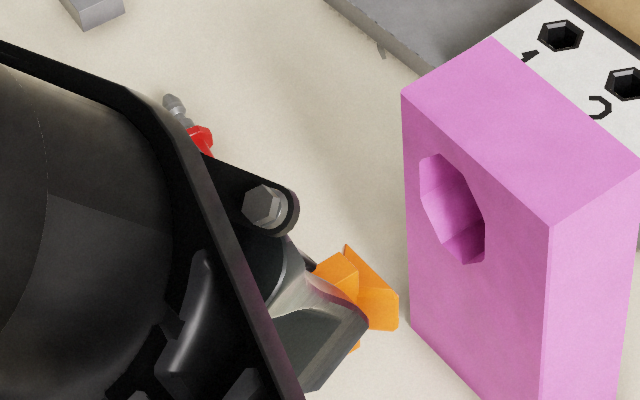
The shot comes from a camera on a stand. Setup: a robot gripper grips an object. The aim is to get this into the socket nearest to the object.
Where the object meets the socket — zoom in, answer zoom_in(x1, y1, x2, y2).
zoom_in(270, 80, 580, 390)
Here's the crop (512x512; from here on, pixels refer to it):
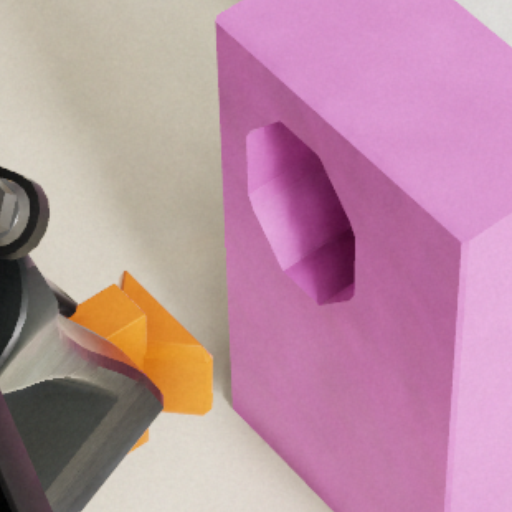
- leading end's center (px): [170, 339]
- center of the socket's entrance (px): [300, 215]
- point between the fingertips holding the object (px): [75, 418]
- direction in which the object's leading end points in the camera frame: [0.80, -0.47, 0.37]
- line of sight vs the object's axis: 68.0 deg
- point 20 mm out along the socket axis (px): [183, 289]
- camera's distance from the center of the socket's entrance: 35.8 cm
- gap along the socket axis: 22.8 mm
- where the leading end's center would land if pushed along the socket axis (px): [301, 255]

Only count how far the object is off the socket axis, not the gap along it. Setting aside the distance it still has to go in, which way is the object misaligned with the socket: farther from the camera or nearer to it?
Farther

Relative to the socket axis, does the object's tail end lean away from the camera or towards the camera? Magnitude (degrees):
2.4 deg towards

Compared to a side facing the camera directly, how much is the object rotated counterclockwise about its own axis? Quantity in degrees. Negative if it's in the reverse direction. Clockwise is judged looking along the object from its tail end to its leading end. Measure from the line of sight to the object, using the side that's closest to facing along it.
31.9
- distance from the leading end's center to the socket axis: 8.5 mm
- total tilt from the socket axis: 2.5 deg
